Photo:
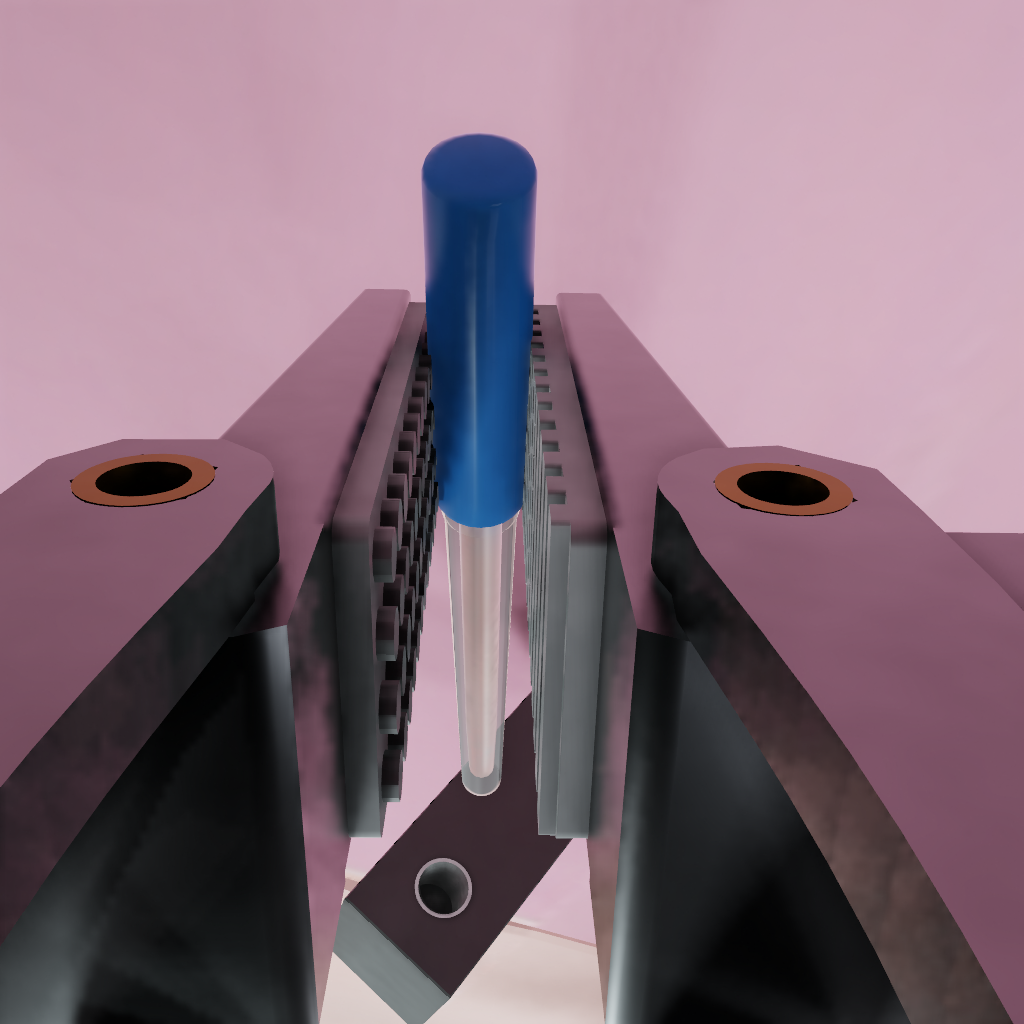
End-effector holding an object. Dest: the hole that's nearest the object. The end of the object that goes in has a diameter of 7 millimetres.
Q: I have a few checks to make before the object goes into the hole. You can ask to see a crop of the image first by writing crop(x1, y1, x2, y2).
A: crop(330, 710, 620, 1000)
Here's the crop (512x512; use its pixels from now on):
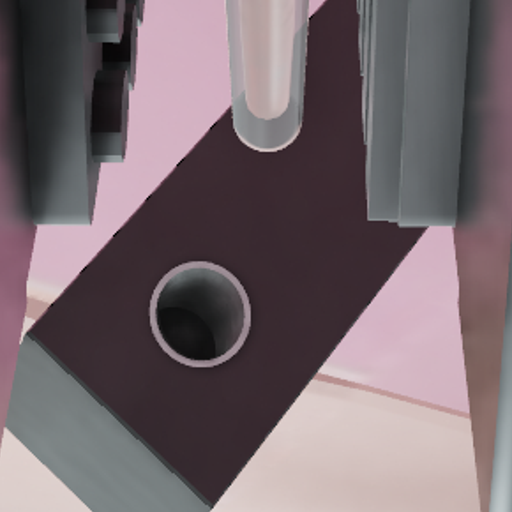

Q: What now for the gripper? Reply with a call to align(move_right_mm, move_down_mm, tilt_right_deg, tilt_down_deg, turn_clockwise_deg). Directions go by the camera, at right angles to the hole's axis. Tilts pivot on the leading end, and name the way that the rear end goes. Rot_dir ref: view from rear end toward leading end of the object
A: align(0.1, 9.7, 13, 0, 0)
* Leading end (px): [267, 121]
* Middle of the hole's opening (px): [200, 313]
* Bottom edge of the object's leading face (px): [267, 155]
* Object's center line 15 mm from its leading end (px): [267, 61]
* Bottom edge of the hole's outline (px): [198, 360]
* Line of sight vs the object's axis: 20.8°
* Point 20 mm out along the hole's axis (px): [239, 258]
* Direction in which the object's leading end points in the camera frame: [-0.02, 0.58, 0.81]
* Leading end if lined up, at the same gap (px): [266, 220]
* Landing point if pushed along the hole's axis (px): [203, 224]
